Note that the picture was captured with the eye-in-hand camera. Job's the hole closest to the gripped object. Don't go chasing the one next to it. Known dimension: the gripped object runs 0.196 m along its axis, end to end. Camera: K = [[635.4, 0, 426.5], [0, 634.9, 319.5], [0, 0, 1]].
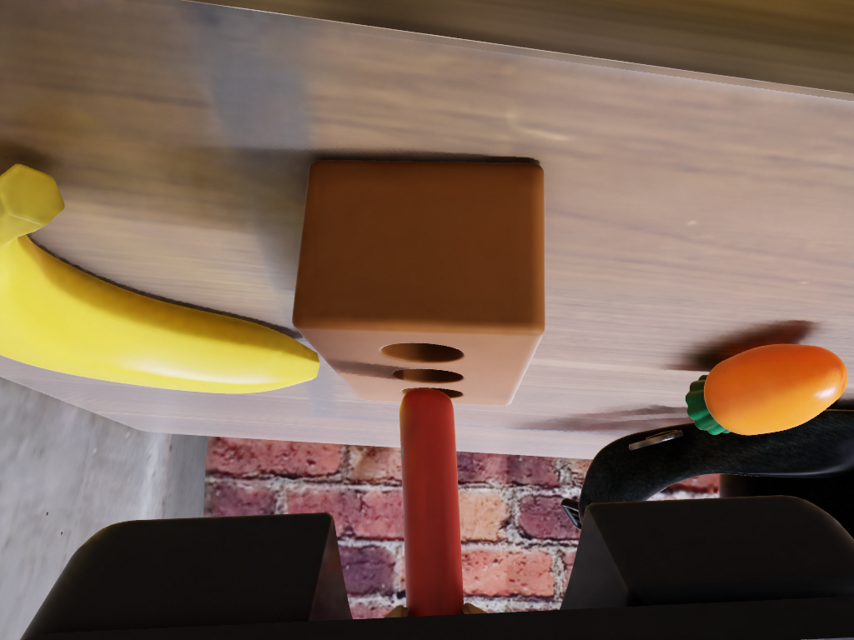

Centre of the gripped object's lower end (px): (425, 392)
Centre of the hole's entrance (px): (427, 376)
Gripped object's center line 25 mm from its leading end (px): (422, 479)
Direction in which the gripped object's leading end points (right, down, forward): [0.03, -0.84, 0.54]
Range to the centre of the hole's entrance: 18.1 cm
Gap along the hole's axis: 4.8 mm
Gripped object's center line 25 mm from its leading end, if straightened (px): (421, 484)
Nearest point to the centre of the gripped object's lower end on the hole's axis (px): (427, 392)
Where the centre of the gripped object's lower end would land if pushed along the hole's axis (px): (426, 376)

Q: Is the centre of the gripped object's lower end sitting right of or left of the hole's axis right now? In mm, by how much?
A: 0.4 mm left

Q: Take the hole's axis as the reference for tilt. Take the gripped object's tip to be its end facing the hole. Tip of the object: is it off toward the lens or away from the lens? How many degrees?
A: Away from the lens, 16°

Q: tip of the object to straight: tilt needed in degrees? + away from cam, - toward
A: -16°

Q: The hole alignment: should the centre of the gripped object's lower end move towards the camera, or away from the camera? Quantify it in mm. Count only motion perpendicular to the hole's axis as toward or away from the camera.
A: 0.1 mm towards
